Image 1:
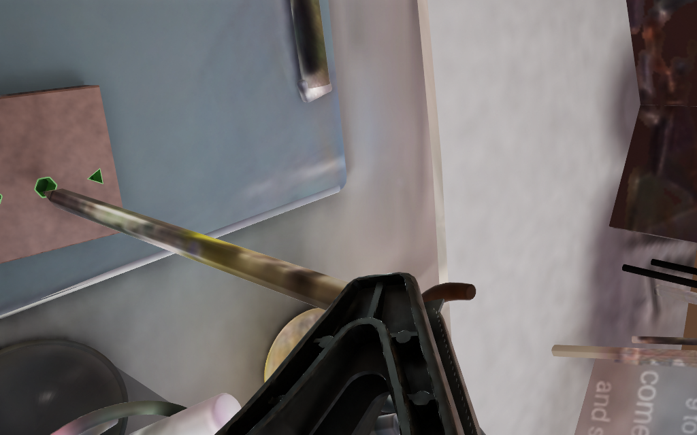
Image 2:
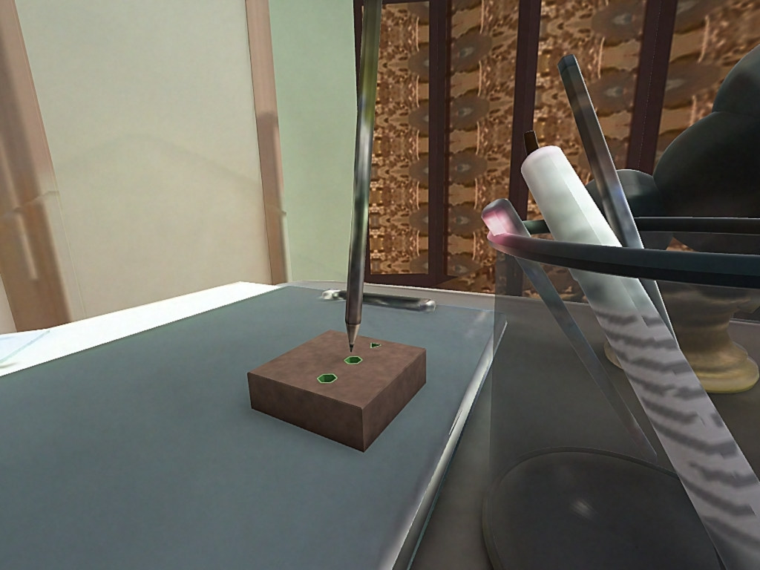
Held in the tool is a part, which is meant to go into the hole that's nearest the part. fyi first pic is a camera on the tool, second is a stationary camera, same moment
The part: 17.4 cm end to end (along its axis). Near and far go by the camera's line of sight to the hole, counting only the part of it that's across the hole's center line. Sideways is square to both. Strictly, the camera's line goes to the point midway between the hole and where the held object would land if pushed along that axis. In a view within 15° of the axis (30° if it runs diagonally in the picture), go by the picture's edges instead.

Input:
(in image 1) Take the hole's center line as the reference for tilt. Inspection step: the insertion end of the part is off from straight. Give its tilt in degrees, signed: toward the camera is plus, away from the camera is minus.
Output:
7°
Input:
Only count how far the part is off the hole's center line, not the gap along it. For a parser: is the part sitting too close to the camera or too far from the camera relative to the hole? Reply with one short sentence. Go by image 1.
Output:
It is too close to the camera.
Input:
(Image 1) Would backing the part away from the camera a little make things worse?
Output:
No
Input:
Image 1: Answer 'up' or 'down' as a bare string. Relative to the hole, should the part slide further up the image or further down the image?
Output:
up
